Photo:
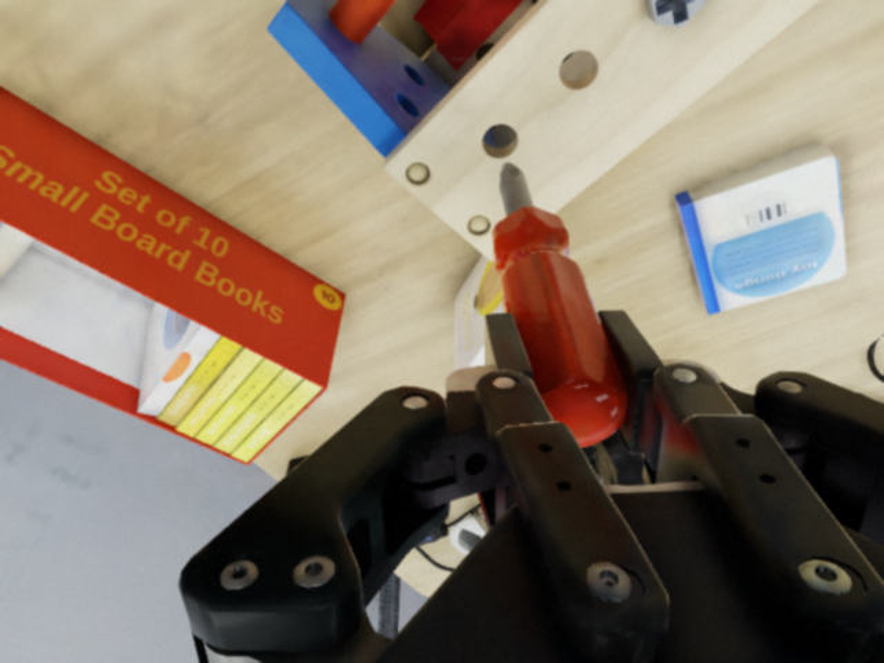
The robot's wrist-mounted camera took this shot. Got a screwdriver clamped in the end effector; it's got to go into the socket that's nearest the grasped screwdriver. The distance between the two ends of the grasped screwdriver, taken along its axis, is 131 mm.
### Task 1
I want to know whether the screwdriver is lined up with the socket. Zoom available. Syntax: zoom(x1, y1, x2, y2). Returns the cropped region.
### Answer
zoom(440, 100, 580, 240)
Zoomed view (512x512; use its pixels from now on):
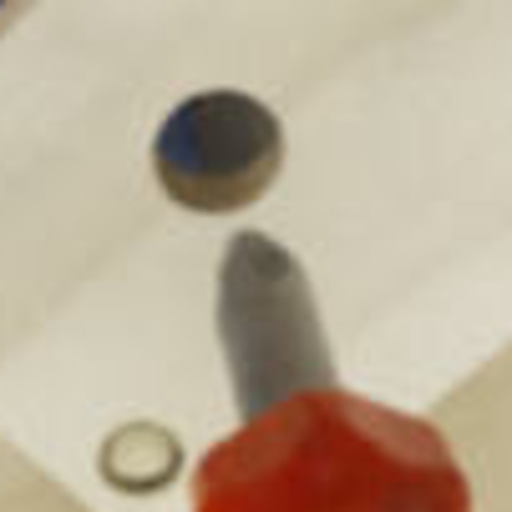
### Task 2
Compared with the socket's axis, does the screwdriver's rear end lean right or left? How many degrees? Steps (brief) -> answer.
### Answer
Leading end at (246, 244)
30 mm back along its center line: (285, 384)
If it were straight, that would be at (266, 391)
The difference has a component of 19.2 px right
At about 10.54 px/mm, that's 19.2 / 10.54 = 1.8 mm
Its rear end leans asin(1.8 / 30) = 3° that way, so its leading end points left
Answer: 3° right
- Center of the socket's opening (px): (219, 153)
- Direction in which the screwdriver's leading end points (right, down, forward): [-0.04, -0.65, 0.76]
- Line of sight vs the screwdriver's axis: 27°
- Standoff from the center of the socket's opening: 22.2 mm
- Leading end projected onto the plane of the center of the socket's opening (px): (233, 152)
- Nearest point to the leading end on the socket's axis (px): (230, 245)
